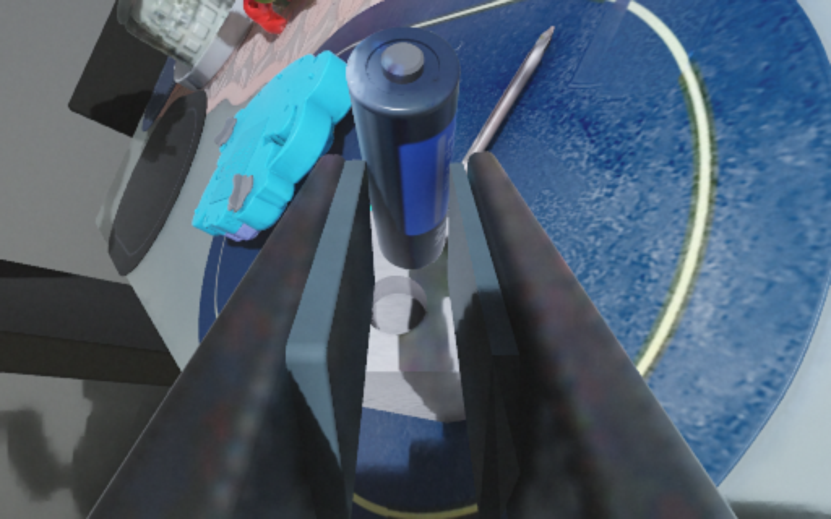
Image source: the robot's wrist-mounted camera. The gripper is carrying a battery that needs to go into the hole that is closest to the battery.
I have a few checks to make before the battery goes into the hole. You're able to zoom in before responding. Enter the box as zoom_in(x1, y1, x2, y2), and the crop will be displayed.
zoom_in(100, 0, 570, 470)
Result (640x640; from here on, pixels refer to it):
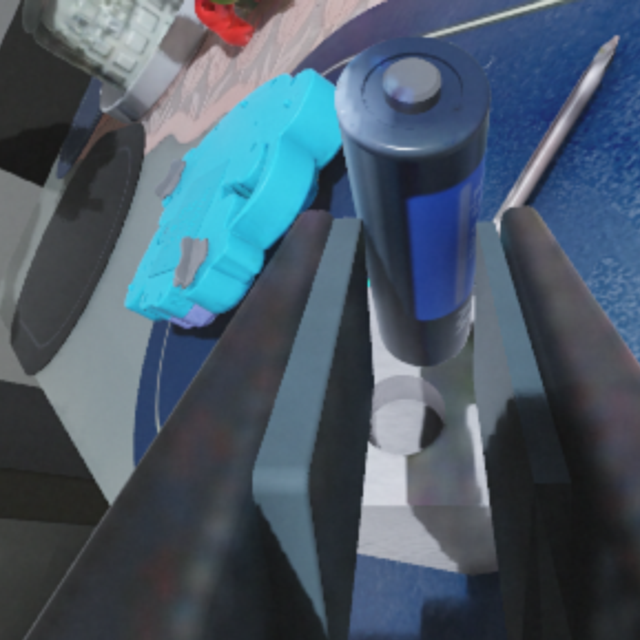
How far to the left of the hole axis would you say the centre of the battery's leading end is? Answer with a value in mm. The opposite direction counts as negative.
-5.4
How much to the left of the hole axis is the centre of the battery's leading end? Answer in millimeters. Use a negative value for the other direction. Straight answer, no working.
-5.4
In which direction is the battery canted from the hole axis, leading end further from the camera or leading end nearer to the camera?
Further
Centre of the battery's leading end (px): (424, 327)
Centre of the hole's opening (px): (402, 413)
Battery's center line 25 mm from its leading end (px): (419, 238)
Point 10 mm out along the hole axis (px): (398, 392)
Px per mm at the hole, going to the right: 5.1
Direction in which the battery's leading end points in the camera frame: [0.02, 0.40, 0.92]
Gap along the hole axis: 33.0 mm
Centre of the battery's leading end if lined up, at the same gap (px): (389, 327)
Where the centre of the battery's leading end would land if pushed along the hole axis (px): (429, 413)
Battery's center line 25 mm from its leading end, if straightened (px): (418, 222)
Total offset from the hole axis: 5.4 mm
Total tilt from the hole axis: 5°
